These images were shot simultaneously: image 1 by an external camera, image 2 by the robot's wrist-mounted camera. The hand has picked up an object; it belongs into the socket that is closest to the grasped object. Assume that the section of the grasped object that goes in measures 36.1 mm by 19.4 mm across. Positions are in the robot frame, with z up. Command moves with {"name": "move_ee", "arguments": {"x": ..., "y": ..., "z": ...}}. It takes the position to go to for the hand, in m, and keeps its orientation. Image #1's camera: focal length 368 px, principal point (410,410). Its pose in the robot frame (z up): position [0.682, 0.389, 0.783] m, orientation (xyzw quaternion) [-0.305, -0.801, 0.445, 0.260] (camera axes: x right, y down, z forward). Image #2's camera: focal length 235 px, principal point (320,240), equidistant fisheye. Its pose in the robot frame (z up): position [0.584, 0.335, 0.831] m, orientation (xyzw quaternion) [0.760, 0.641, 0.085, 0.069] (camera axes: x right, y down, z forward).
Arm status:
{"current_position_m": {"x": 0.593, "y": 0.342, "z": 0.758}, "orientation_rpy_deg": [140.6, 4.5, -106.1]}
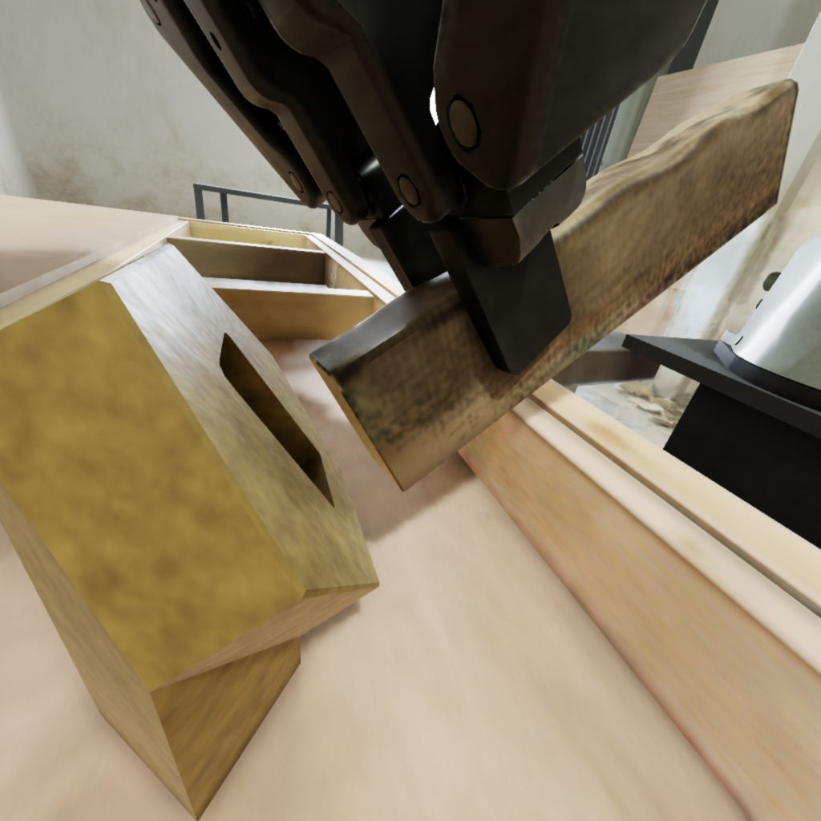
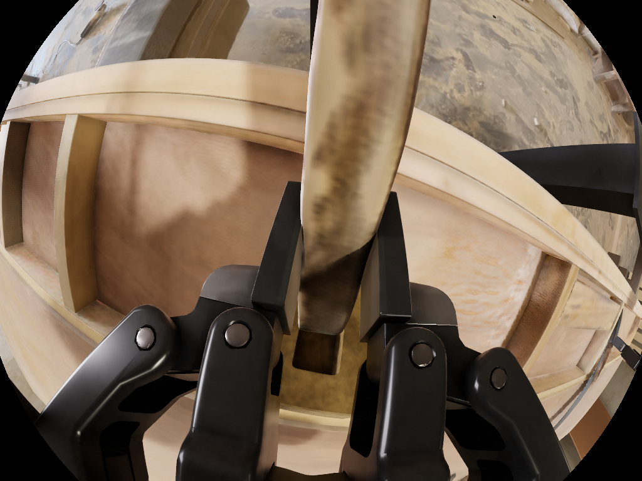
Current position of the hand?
{"x": 0.593, "y": 0.342, "z": 0.758}

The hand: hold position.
{"name": "move_ee", "arguments": {"x": 0.593, "y": 0.342, "z": 0.758}}

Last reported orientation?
[140.6, 4.5, -106.1]

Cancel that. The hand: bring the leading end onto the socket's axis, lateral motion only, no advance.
{"name": "move_ee", "arguments": {"x": 0.600, "y": 0.342, "z": 0.768}}
